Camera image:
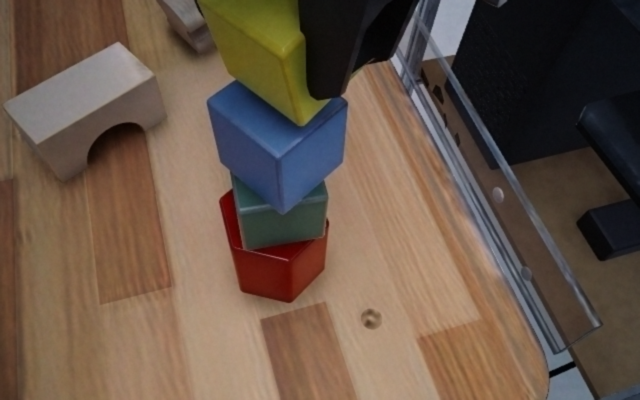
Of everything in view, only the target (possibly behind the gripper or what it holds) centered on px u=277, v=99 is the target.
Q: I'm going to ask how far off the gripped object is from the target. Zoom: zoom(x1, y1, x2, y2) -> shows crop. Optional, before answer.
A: zoom(180, 0, 490, 310)
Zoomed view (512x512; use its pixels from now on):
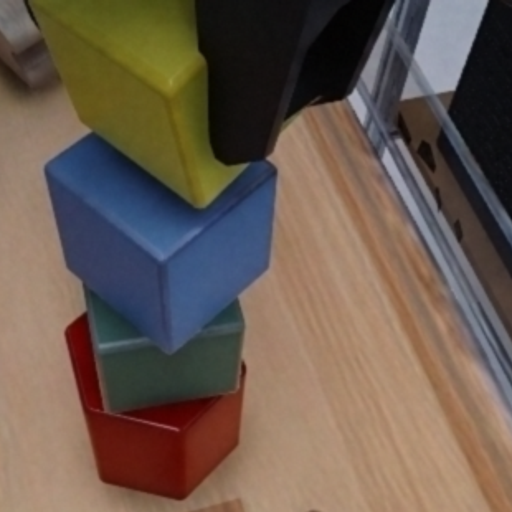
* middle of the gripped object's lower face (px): (198, 110)
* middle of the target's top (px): (161, 164)
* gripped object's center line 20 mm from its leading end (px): (180, 23)
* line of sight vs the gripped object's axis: 39°
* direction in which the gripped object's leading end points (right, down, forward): [0.10, 0.41, 0.91]
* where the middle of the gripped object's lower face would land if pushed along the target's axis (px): (197, 142)
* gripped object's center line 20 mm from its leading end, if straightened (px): (202, 10)
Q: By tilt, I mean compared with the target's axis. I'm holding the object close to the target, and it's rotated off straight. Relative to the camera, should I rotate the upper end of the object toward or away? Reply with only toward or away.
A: away
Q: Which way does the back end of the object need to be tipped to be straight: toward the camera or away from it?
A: The back end needs to be tipped away from the camera.
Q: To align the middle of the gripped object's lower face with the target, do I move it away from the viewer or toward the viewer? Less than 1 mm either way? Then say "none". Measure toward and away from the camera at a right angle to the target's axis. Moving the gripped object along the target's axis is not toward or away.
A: toward
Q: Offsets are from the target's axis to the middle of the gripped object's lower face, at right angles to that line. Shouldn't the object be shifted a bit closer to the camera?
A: Yes
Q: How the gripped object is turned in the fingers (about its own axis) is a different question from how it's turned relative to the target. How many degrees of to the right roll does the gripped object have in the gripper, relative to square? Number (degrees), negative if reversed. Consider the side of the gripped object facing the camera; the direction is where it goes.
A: -2
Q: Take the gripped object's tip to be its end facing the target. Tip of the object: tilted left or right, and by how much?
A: Right by 10°
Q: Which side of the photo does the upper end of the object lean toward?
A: The left.
